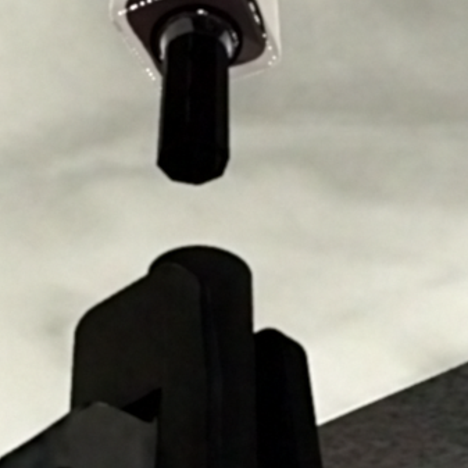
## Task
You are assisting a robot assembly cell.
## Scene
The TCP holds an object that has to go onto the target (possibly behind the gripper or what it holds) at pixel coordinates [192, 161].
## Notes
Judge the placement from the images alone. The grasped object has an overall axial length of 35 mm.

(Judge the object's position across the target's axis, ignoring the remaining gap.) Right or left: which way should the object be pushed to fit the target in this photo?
It should be pushed to the left.

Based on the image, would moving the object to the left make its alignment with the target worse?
No

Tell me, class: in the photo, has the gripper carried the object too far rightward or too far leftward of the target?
It has carried it too far rightward.

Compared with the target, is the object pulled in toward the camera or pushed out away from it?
Pushed out
